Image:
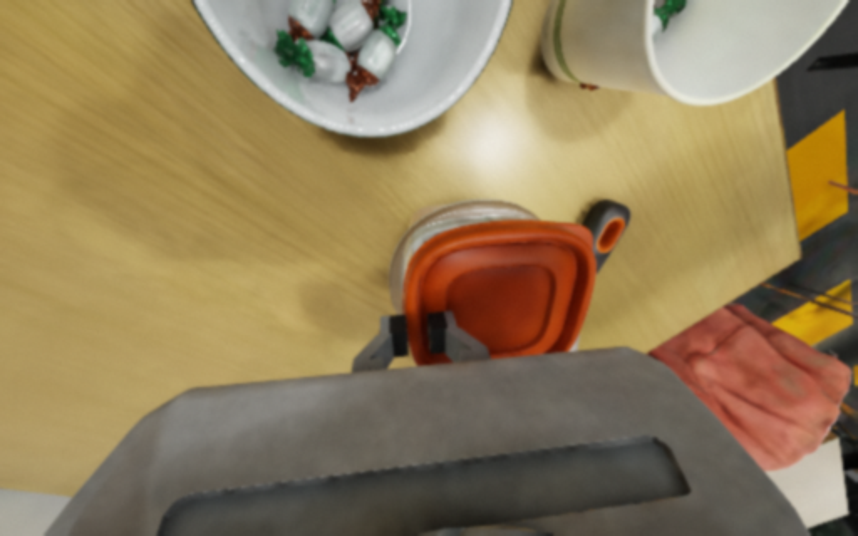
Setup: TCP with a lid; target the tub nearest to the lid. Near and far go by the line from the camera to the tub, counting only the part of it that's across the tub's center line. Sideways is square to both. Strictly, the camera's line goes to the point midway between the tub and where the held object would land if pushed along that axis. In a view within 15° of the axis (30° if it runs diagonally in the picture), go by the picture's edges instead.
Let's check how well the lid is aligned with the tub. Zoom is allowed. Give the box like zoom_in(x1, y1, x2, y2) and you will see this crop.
zoom_in(410, 120, 690, 400)
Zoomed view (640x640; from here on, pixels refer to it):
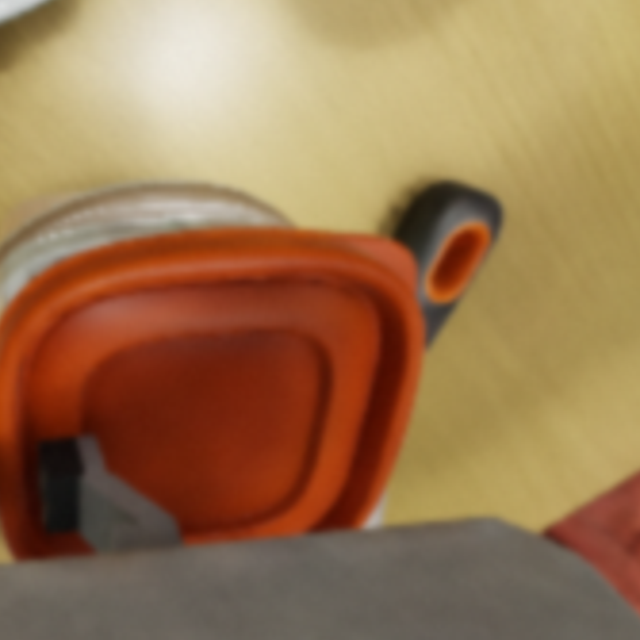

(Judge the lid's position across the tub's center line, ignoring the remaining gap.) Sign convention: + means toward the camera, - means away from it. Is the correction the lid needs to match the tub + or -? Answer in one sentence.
The correction is -.
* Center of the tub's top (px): (153, 390)

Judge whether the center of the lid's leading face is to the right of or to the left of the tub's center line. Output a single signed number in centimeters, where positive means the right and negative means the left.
0.78

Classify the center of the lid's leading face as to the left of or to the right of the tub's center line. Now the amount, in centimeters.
Right, 0.78 cm
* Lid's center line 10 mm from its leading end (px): (211, 443)
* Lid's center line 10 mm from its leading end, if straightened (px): (212, 444)
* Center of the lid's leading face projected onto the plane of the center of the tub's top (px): (169, 368)

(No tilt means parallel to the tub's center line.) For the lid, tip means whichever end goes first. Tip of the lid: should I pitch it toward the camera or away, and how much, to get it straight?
Toward, 4°
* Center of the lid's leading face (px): (198, 420)
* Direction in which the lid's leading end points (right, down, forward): [-0.11, -0.48, 0.87]
